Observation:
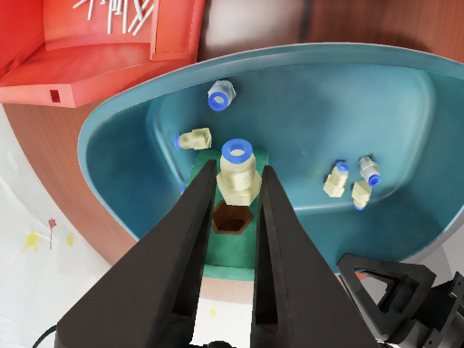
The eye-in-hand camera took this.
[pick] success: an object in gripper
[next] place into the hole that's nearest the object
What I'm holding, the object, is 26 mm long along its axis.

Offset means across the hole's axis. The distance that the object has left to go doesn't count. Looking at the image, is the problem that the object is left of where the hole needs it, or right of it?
It's right of it.

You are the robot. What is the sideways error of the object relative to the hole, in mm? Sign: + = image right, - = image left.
+5.9 mm

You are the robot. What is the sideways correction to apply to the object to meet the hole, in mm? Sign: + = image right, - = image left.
-5.9 mm

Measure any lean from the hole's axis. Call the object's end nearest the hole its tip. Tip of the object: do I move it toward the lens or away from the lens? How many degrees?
Toward the lens, 11°

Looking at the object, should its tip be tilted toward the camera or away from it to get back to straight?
toward

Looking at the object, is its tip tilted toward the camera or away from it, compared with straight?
away
